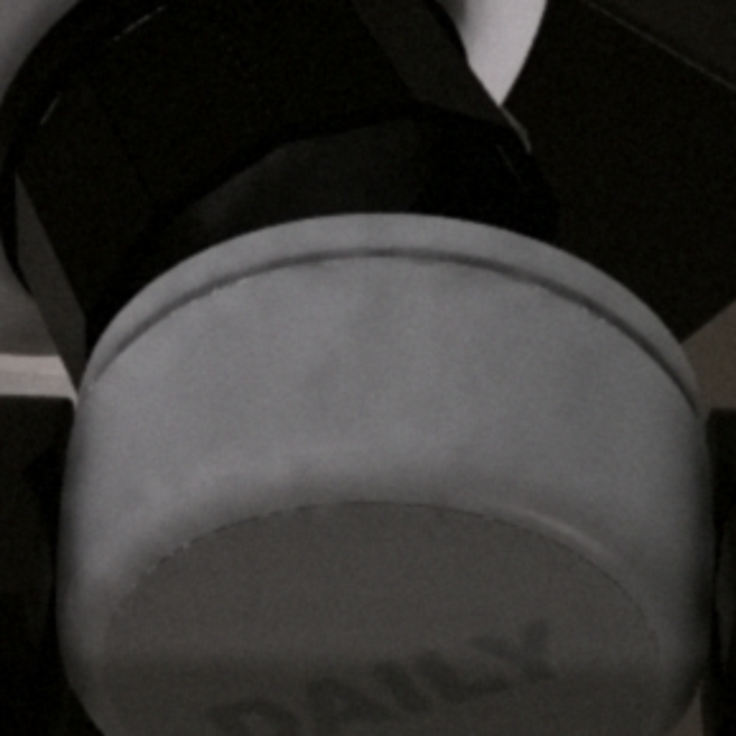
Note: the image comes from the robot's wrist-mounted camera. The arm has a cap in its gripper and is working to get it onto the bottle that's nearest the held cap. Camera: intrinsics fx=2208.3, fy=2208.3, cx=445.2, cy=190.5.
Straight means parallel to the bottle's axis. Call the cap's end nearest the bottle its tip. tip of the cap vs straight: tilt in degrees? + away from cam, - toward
+10°

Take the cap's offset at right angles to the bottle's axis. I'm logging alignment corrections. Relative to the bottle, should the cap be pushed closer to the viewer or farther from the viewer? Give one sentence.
It should be pushed closer to the viewer.

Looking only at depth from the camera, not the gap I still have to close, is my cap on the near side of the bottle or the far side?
It's on the far side.
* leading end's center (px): [391, 436]
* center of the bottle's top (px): [328, 308]
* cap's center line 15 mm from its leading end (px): [383, 627]
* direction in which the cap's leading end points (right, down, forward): [0.01, -0.68, 0.74]
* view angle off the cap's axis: 49 degrees
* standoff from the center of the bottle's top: 10 mm
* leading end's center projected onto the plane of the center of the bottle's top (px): [331, 332]
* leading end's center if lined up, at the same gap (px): [389, 412]
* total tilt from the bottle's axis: 26 degrees
